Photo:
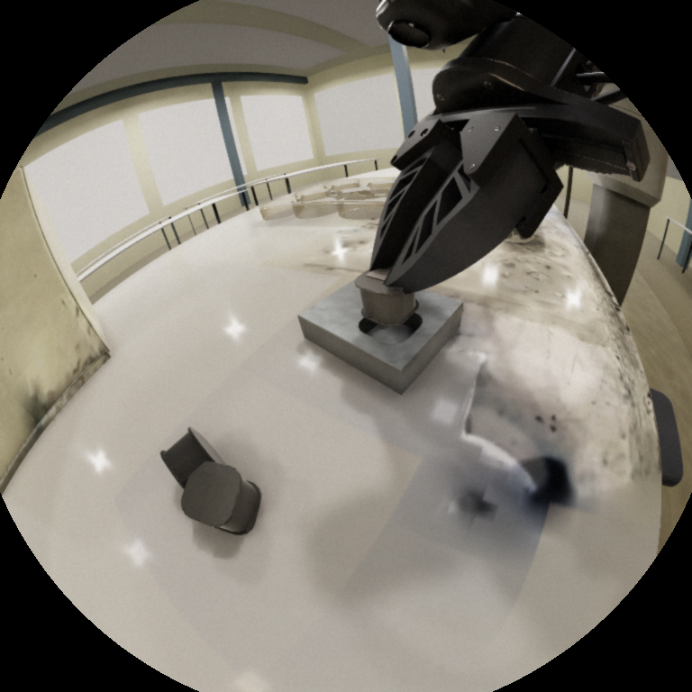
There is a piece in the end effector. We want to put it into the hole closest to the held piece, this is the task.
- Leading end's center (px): (390, 308)
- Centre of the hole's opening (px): (390, 322)
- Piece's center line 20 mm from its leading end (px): (385, 276)
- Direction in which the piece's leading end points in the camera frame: [0.22, 0.71, 0.67]
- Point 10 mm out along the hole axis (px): (389, 307)
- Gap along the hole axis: 10.4 mm
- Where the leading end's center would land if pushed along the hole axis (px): (391, 324)

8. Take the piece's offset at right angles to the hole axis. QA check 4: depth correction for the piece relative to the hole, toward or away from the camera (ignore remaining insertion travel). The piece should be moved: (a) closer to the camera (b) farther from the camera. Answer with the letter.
b

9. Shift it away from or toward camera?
Away

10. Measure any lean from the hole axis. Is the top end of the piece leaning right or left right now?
Left

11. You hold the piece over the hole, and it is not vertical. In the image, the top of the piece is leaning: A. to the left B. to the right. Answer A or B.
A
